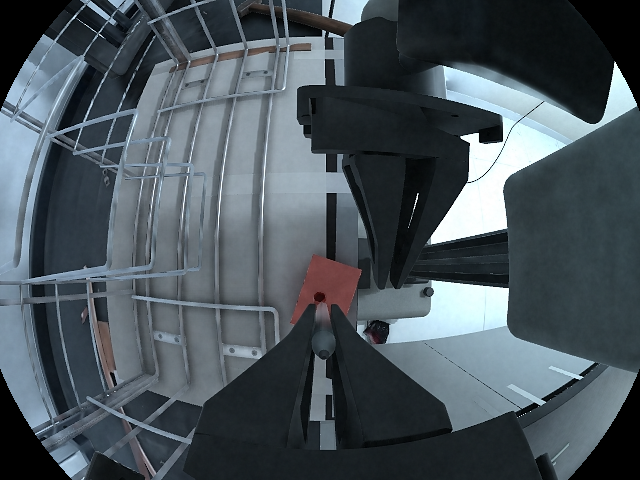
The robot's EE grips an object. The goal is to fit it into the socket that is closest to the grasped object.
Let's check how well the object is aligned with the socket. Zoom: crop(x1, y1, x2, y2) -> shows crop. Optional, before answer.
crop(270, 240, 370, 340)
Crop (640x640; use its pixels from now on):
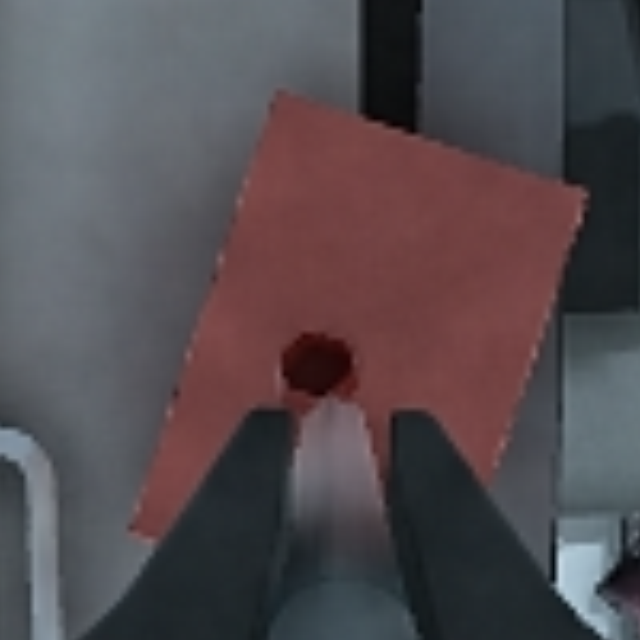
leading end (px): (334, 431)
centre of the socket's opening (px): (315, 374)
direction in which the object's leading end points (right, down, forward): [0.01, 0.17, 0.98]
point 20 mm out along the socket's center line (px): (316, 397)
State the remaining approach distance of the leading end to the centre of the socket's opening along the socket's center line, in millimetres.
Can't tell exactly when looking along the axis: probably 0 to 17 mm. A side view would settle it.
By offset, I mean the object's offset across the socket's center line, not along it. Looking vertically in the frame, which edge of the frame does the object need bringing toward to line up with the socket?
The top edge
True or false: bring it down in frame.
False
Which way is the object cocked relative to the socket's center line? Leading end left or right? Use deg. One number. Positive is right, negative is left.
0.8
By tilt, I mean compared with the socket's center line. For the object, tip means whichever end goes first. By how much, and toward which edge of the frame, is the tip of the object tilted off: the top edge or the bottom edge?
4.1° toward the bottom edge
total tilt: 4.2°
